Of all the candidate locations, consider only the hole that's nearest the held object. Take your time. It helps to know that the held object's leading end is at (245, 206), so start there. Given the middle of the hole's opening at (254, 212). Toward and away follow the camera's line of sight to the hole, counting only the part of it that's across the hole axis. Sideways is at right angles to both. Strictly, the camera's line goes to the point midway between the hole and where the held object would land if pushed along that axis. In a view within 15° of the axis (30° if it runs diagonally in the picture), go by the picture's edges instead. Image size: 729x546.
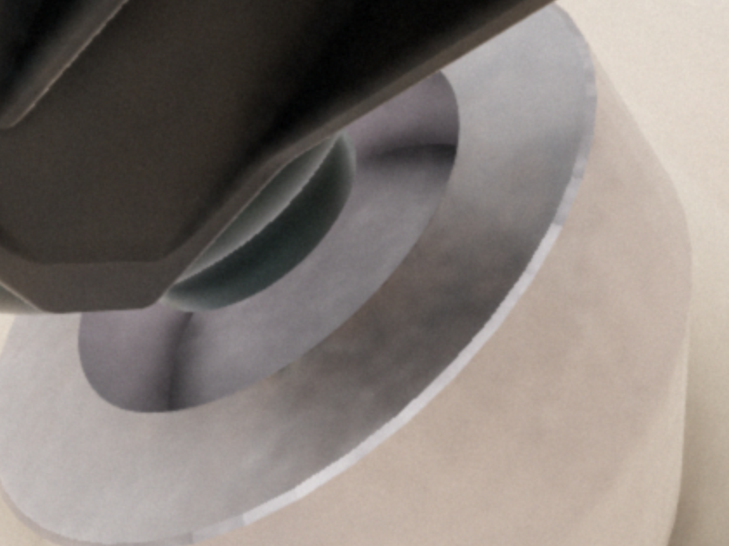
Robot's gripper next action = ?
Swing the held object's rear end 5° away from the camera, pivoting on its leading end. Move the held object 5.4 mm away from the camera. Then guide it straight in.
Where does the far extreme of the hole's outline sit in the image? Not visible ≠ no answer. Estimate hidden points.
(191, 142)
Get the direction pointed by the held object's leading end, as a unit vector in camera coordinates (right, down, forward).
[0.53, 0.67, 0.52]
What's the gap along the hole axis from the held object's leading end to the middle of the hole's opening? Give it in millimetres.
4.8 mm
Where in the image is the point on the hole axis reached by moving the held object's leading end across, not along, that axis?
(234, 190)
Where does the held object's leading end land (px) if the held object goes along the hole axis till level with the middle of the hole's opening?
(265, 228)
